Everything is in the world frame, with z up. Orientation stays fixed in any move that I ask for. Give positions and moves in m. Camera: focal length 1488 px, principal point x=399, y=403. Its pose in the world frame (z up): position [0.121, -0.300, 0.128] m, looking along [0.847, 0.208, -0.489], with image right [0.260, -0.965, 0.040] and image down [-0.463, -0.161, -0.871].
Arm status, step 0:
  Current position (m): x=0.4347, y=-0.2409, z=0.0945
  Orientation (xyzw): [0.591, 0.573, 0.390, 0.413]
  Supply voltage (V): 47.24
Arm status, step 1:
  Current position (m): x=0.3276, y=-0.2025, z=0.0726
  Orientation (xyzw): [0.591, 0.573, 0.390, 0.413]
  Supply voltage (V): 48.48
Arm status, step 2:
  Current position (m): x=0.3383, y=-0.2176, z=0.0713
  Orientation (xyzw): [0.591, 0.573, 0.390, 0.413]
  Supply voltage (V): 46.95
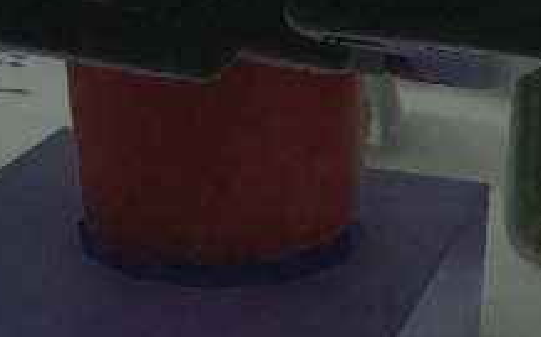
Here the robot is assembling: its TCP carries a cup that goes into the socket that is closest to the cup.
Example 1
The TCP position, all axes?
x=0.3383, y=-0.2176, z=0.0713
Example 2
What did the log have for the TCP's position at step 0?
x=0.4347, y=-0.2409, z=0.0945
